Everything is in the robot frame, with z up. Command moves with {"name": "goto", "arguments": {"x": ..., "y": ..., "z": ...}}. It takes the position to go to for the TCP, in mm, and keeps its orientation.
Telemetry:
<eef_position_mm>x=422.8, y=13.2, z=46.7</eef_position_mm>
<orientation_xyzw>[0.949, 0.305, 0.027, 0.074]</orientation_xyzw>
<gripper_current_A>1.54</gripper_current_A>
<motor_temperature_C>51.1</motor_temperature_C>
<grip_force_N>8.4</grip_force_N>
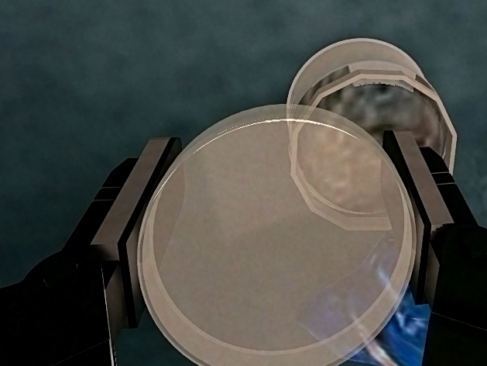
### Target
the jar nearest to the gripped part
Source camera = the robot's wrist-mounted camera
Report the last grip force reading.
8.4 N
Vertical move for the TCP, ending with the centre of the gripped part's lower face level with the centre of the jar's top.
{"name": "goto", "arguments": {"x": 422.8, "y": 13.2, "z": 13.6}}
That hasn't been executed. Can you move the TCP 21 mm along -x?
{"name": "goto", "arguments": {"x": 401.8, "y": 13.2, "z": 46.7}}
